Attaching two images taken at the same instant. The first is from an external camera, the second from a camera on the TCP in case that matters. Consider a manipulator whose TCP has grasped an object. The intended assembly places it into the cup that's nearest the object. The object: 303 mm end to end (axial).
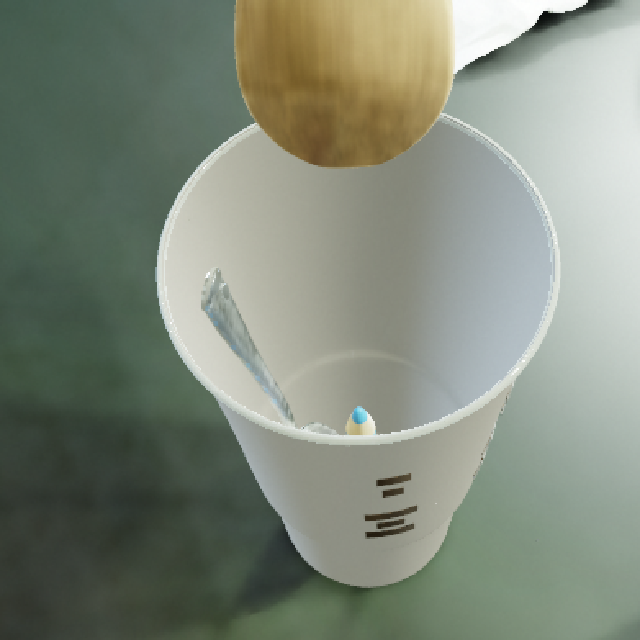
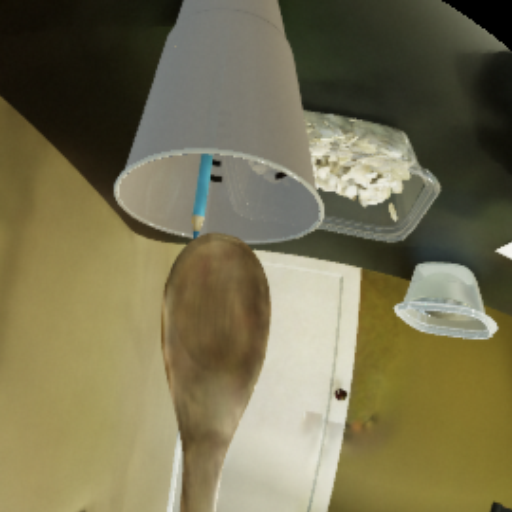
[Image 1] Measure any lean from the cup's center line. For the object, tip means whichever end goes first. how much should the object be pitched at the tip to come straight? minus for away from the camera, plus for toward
-8°
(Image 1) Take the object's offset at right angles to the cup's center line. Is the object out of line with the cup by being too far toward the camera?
No
